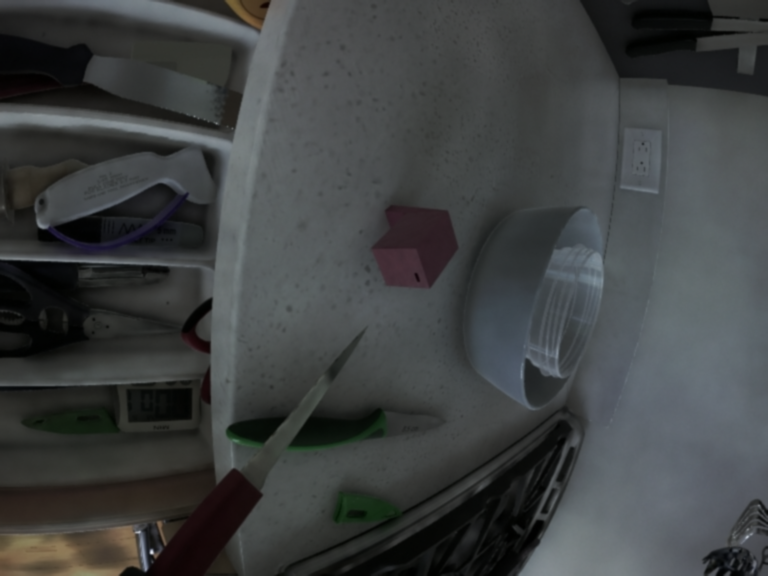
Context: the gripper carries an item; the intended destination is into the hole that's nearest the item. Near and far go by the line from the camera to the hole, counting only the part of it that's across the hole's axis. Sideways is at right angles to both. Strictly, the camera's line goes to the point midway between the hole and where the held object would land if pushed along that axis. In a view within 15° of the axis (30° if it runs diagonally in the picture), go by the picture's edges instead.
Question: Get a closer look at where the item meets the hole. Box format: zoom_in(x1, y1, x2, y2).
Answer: zoom_in(310, 260, 430, 380)
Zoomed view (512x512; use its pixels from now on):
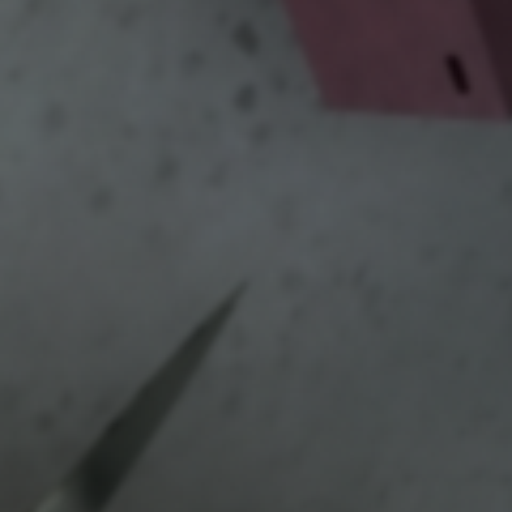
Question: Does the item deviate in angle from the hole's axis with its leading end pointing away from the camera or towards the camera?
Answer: Away
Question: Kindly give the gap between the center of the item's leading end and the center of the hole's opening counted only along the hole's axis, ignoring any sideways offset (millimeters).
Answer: 33 mm
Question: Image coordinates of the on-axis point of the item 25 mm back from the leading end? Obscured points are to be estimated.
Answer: (109, 462)
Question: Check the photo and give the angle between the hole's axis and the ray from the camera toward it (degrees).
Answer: 48 degrees
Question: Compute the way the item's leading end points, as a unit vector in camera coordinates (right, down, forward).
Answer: [0.47, -0.60, 0.65]
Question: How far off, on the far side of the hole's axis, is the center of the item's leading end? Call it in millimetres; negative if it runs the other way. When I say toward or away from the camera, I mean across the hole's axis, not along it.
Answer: 5
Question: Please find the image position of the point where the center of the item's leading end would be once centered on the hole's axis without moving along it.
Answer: (298, 280)
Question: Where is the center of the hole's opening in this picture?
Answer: (458, 74)
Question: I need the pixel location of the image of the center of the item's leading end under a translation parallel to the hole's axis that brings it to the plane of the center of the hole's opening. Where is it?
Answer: (410, 78)
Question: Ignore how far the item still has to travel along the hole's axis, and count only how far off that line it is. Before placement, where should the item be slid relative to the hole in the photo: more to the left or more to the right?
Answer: It should be slid more to the right.
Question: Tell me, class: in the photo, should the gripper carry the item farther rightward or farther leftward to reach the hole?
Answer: It should carry it farther rightward.
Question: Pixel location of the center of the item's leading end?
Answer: (248, 278)
